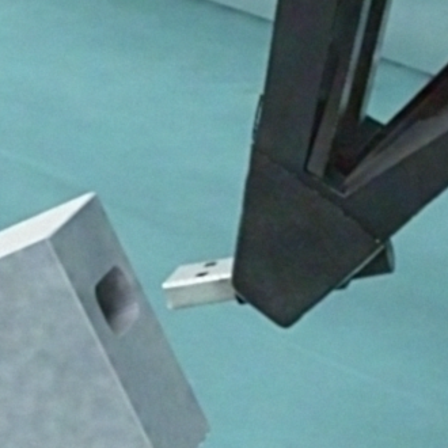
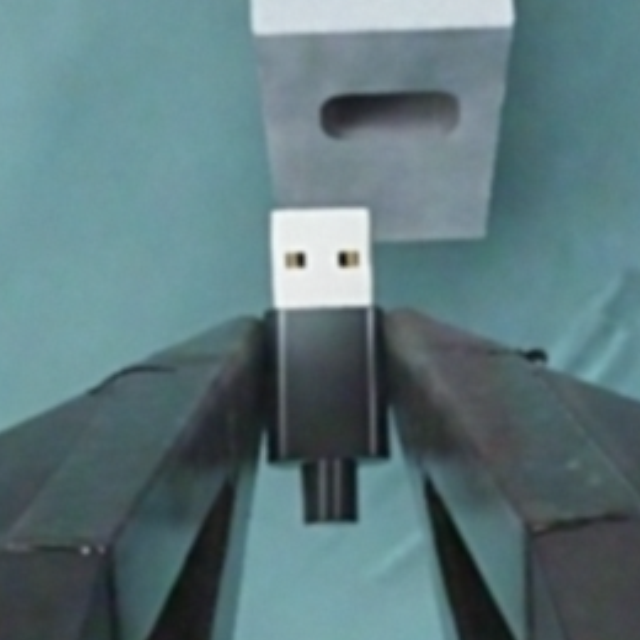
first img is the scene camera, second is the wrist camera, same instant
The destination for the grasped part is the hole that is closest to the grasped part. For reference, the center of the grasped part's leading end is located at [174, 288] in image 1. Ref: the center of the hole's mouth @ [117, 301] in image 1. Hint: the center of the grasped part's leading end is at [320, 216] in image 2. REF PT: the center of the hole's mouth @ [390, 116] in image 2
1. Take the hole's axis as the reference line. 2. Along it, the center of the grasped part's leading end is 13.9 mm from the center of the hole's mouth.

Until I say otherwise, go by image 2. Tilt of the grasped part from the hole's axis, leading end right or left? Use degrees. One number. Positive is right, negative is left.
+1

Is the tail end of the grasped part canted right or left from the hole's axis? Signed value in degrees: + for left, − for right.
+1

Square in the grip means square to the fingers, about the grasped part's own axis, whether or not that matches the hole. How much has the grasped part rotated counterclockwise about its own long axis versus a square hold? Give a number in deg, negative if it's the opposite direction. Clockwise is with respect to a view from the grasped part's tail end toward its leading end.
-1

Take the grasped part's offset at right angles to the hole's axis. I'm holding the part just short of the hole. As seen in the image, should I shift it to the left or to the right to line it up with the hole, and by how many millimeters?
To the right, 9.0 mm

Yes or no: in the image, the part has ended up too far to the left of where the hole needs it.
Yes

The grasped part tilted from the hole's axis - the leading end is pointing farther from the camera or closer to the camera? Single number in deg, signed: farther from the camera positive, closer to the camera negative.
-13

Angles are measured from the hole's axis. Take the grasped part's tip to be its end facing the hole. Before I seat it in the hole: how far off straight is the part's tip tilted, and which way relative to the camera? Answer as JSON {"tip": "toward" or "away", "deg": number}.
{"tip": "toward", "deg": 13}
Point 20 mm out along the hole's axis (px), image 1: [219, 259]
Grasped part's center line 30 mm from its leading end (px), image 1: [349, 260]
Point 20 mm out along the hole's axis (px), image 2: [398, 258]
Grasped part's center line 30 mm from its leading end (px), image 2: [329, 465]
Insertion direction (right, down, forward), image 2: [-0.06, -0.92, 0.39]
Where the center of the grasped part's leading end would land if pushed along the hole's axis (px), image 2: [316, 119]
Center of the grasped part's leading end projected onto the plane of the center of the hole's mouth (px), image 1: [103, 317]

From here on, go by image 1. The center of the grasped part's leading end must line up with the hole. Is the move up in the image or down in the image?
Up

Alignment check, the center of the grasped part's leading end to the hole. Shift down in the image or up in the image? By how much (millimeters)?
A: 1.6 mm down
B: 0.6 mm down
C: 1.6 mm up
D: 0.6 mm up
C
